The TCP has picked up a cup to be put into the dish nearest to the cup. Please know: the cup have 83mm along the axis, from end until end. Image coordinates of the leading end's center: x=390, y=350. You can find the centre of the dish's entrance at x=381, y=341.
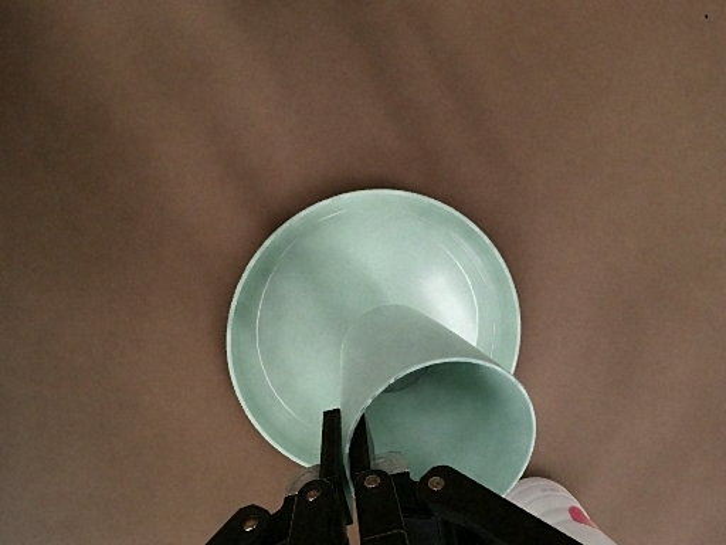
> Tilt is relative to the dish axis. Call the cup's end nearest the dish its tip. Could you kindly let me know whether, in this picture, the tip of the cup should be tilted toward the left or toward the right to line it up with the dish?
The tip should be tilted toward the right.
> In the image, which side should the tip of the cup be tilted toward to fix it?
Right
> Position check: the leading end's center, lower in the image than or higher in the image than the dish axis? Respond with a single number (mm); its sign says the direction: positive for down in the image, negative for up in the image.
-1.2
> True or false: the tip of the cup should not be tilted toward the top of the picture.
True
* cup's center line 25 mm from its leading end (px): x=401, y=372
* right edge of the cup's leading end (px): x=437, y=347
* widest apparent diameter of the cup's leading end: 100 px
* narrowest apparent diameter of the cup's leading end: 88 px
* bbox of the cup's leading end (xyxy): [340, 303, 437, 395]
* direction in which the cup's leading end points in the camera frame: [-0.18, -0.26, 0.95]
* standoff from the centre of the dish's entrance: 21.3 mm
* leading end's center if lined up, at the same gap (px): x=389, y=352
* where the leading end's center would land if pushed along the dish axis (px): x=382, y=339
